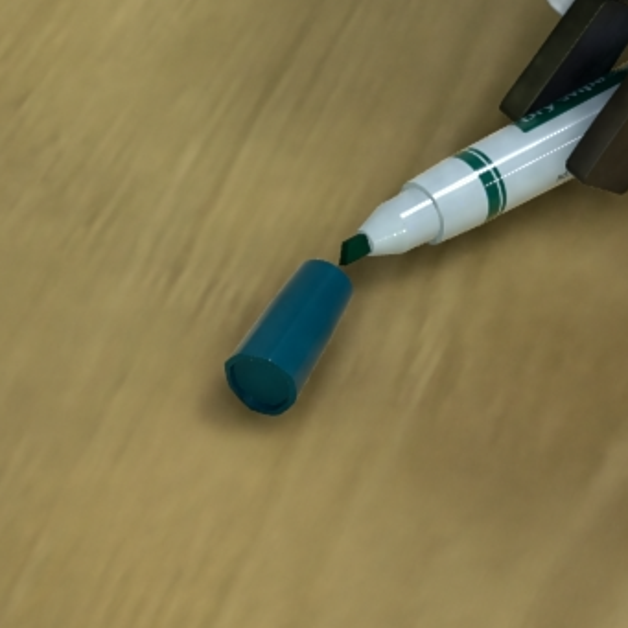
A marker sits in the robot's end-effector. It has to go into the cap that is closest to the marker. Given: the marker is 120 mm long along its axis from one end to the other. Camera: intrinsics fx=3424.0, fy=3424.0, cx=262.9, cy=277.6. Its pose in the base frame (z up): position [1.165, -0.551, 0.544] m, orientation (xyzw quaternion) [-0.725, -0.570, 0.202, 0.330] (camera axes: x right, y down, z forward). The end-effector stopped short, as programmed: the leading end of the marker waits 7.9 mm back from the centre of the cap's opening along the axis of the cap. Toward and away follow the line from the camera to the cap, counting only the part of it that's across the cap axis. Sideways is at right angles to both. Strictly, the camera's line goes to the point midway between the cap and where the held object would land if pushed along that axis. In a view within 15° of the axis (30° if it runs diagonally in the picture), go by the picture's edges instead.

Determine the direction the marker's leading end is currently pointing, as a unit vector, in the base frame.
[0.40, -0.92, 0.00]

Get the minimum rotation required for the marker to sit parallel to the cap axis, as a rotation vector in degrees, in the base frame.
[0, 0, 26]

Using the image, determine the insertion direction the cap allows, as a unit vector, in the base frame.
[0.76, -0.65, -0.01]

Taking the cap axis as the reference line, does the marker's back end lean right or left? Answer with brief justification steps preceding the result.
Leading end at (340, 260)
50 mm back along its center line: (504, 174)
If it were straight, that would be at (427, 128)
The difference has a component of 89.5 px right
At about 4.29 px/mm, that's 89.5 / 4.29 = 20.9 mm
Its back end leans asin(20.9 / 50) = 25° that way, so its leading end points left
=> right
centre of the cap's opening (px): (325, 283)
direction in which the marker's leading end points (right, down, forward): [-0.77, 0.40, -0.49]
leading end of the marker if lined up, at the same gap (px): (339, 261)
